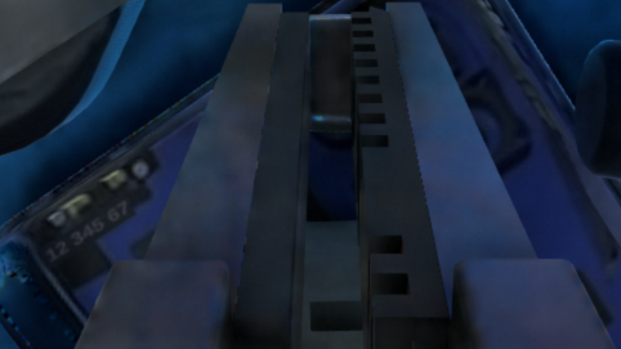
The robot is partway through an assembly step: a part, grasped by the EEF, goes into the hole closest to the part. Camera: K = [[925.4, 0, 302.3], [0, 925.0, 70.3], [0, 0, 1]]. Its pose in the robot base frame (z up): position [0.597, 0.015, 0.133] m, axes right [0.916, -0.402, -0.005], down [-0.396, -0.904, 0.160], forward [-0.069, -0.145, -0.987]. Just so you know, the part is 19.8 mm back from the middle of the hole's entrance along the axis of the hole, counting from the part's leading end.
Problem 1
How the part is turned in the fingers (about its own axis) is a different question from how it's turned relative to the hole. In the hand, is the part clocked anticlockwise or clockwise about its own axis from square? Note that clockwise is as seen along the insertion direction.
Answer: anticlockwise
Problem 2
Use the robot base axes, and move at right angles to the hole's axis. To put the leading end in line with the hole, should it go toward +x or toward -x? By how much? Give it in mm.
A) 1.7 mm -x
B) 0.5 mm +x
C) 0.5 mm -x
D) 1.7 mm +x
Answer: D
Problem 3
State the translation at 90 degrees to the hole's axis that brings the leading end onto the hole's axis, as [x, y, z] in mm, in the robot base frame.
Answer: [1.7, -0.7, 3.8]
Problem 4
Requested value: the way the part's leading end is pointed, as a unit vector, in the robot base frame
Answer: [-0.40, -0.92, -0.01]
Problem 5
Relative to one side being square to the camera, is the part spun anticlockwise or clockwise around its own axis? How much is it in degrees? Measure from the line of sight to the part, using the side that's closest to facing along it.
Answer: anticlockwise, 9.3°
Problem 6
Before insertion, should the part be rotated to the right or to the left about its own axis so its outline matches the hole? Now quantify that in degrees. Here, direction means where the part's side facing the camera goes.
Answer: left, 7.9°
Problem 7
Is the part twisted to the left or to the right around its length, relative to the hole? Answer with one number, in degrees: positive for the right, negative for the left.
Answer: 7.9
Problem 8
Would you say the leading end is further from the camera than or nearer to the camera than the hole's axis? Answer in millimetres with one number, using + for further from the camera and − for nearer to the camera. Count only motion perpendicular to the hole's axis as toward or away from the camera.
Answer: 3.7
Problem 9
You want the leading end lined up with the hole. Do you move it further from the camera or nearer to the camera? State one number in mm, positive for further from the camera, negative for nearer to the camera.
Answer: -3.7
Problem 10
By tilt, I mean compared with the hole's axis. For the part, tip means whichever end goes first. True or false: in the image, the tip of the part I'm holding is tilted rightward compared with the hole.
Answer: False
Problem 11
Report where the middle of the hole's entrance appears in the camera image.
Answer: (357, 315)
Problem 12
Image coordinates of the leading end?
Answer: (334, 130)
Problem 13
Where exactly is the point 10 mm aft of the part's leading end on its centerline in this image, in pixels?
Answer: (335, 39)
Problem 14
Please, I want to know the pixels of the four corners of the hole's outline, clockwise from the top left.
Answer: (309, 301), (401, 299), (409, 329), (309, 331)
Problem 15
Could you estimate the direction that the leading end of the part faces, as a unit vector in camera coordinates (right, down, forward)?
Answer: [0.00, 0.99, 0.17]
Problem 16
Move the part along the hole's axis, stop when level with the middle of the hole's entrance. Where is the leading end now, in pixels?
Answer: (339, 301)
